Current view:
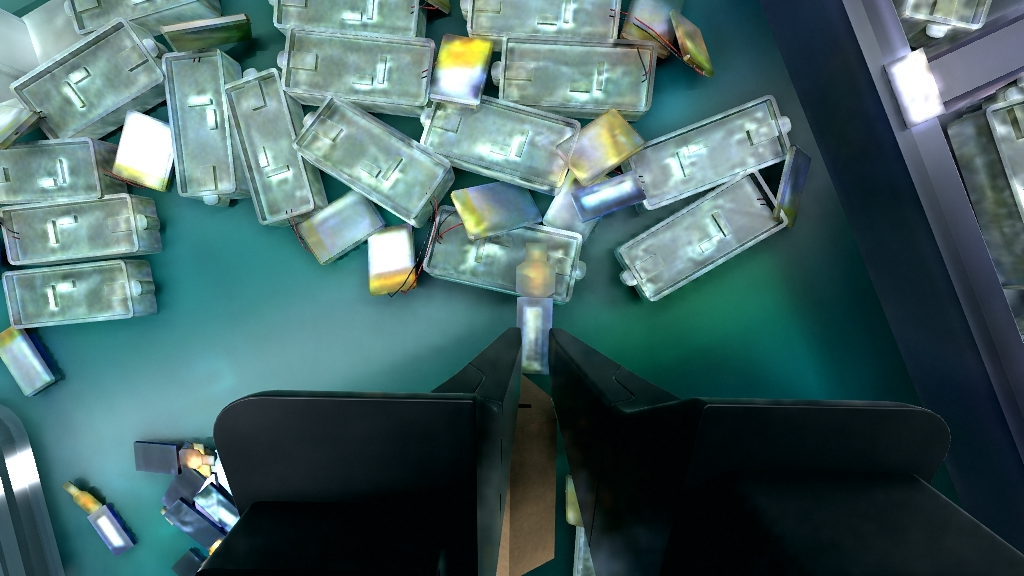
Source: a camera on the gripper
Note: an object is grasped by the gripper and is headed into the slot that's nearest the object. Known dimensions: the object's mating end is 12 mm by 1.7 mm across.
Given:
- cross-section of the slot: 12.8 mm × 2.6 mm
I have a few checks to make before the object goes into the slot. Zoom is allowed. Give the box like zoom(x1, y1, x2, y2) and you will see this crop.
zoom(430, 230, 630, 430)
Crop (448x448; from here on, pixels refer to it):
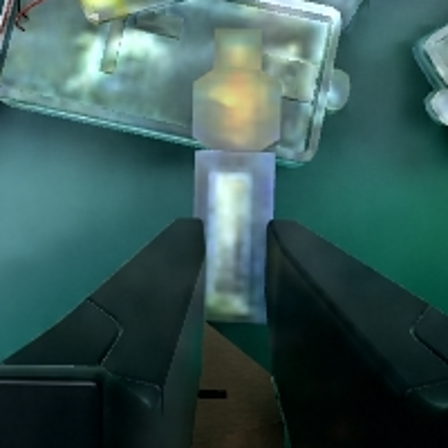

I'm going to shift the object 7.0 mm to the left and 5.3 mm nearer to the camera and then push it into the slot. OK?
No. Tilt the object's tail end 2° nearer to the camera, pivoting on its leading end. Turn it 6° anticlockwise, as seen from its tail end. Then make that move, and guide it straight in.

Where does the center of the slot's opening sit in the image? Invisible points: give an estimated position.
(182, 393)

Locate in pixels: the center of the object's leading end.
(230, 321)

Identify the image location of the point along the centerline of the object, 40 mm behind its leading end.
(236, 55)

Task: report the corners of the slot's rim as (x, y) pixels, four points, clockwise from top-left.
(138, 389), (226, 390), (227, 398), (137, 396)

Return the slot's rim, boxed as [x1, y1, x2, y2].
[137, 389, 227, 398]

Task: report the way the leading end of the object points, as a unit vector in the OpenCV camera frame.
[-0.02, 1.00, 0.02]

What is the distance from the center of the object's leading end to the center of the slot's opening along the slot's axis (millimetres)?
9.0 mm

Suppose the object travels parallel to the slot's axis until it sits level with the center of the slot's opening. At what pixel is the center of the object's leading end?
(229, 380)
